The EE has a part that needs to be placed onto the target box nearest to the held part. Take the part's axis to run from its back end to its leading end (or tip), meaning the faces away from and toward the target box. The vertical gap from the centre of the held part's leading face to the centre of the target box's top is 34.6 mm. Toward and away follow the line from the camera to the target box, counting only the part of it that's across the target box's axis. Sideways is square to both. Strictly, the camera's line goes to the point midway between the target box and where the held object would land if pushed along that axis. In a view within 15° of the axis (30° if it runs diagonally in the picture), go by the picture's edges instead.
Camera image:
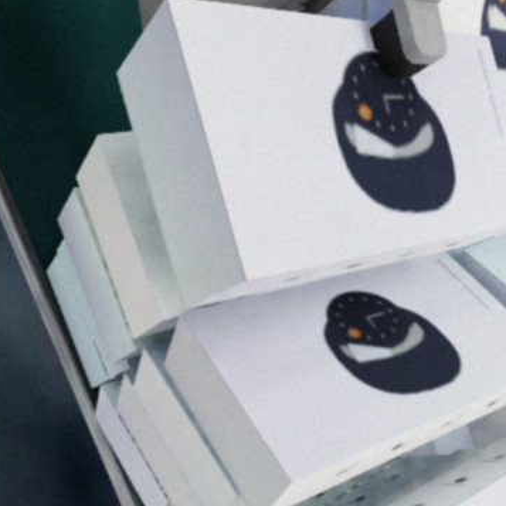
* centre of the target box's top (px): (282, 198)
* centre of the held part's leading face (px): (321, 177)
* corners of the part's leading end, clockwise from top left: (116, 73), (416, 85), (460, 247), (183, 309)
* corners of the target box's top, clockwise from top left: (96, 132), (372, 106), (422, 247), (162, 321)
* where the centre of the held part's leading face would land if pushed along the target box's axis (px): (270, 214)
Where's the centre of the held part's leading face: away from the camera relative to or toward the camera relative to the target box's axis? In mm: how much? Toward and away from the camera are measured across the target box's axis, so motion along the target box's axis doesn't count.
12 mm toward
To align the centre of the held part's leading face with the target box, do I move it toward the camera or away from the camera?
away
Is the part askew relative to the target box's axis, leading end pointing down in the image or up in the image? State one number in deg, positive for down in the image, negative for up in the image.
-4
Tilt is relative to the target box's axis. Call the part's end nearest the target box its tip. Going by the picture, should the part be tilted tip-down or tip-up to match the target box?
tip-down
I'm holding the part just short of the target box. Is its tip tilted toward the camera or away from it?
Toward the camera.
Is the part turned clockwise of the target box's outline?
Yes.
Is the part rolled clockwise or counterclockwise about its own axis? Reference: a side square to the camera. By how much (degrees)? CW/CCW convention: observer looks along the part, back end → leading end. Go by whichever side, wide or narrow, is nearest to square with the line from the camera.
18° clockwise
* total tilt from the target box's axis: 5°
